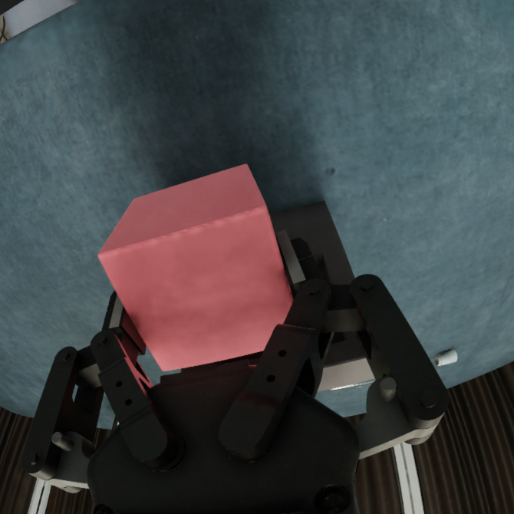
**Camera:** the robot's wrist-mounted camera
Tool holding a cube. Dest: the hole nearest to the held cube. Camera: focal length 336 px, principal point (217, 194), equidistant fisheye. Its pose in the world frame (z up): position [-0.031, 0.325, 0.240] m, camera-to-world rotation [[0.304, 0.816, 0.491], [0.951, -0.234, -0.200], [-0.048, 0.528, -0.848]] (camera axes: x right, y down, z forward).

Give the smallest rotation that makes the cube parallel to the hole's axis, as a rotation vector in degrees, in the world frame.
[0, 12, -1]
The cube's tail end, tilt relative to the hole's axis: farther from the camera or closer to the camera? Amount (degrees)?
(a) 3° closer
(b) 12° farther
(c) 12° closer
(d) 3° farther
b
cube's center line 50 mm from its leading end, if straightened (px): (197, 251)
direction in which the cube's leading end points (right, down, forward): [0.30, 0.90, 0.30]
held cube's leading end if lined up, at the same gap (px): (271, 294)
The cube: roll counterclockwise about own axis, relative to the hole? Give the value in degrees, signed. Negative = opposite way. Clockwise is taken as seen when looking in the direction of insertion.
+6
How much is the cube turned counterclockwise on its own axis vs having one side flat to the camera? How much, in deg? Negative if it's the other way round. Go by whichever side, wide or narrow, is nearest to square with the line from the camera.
-12
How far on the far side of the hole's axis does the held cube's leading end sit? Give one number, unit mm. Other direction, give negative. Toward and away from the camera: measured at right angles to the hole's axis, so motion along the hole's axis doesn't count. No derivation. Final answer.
-3
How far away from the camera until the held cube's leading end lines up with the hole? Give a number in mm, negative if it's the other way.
+3
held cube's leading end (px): (228, 315)
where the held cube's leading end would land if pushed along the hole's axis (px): (232, 324)
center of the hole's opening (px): (274, 304)
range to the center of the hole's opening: 20.0 cm
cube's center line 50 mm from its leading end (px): (198, 239)
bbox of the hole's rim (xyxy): [213, 251, 347, 364]
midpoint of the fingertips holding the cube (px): (207, 267)
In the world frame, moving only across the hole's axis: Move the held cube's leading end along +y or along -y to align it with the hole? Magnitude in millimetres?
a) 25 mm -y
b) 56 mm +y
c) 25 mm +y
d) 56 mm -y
c
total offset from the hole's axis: 27 mm
